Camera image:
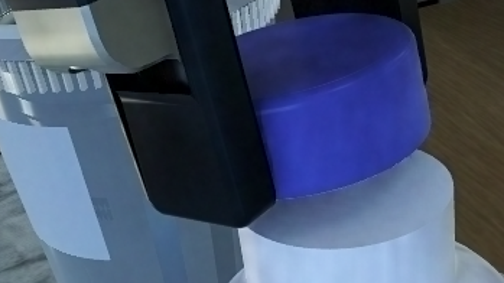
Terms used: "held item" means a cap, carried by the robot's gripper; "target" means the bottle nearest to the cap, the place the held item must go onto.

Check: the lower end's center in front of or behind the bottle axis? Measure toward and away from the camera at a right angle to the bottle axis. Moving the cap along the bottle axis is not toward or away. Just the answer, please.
Behind

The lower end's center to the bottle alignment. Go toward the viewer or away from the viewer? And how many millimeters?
4 mm toward

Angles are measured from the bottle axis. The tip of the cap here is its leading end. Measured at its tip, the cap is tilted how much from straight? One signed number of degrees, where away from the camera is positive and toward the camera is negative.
-3°

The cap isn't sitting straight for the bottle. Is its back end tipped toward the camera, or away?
Away

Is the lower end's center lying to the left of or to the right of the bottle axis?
Left

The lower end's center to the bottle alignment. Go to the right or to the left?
Right

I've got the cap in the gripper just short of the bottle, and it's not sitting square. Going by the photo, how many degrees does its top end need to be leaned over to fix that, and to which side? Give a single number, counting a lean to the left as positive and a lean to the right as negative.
-5°

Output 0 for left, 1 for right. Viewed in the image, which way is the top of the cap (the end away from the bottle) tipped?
0

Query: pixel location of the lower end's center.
(305, 142)

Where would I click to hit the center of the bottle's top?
(340, 187)

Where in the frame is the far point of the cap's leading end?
(302, 97)

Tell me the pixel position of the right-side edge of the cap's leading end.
(429, 117)

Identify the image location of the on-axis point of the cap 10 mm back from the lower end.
(293, 85)

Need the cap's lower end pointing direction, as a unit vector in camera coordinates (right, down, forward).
[0.24, 0.85, 0.47]

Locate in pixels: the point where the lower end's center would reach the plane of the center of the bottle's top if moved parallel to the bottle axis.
(310, 180)

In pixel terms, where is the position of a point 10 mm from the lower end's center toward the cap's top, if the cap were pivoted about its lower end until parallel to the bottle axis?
(298, 85)
